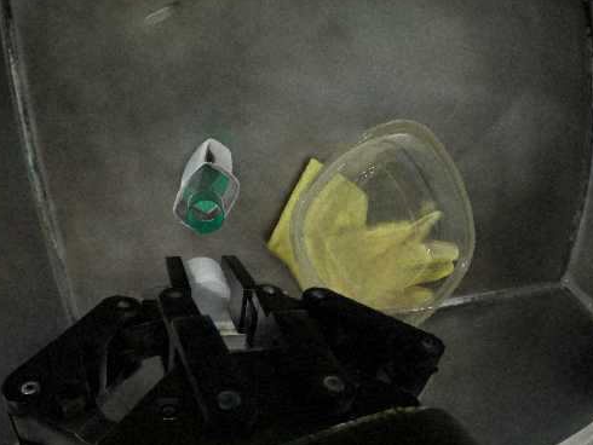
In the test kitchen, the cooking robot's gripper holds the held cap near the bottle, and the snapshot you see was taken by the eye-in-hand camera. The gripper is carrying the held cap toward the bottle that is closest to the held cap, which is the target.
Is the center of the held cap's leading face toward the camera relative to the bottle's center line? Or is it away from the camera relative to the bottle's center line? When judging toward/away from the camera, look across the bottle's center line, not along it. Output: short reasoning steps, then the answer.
Leading end at (199, 277), bottle at (205, 216)
Gap along the axis ≈ 31.5 mm
Pushed straight on, it lands at (200, 248)
Its miss has a component of 32.2 px away from the camera
Scale that way ≈ 1.67 px/mm
Offset = 32.2 / 1.67 = 19.3 mm
So: Away

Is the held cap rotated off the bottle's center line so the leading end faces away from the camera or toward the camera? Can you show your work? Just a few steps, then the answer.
Leading end at (199, 277)
10 mm back along its center line: (203, 289)
If it were straight, that would be at (198, 288)
The difference has a component of 1.1 px away from the camera
At about 1.84 px/mm, that's 1.1 / 1.84 = 0.6 mm
Its rear end leans asin(0.6 / 10) = 3° that way, so its leading end points toward the camera
So: Toward

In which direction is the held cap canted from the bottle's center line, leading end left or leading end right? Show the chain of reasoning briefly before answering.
Leading end at (199, 277)
10 mm back along its center line: (203, 289)
If it were straight, that would be at (198, 288)
The difference has a component of 4.9 px right
At about 2.18 px/mm, that's 4.9 / 2.18 = 2.2 mm
Its rear end leans asin(2.2 / 10) = 13° that way, so its leading end points left
So: Left
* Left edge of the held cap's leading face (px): (175, 279)
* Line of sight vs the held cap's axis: 36 deg
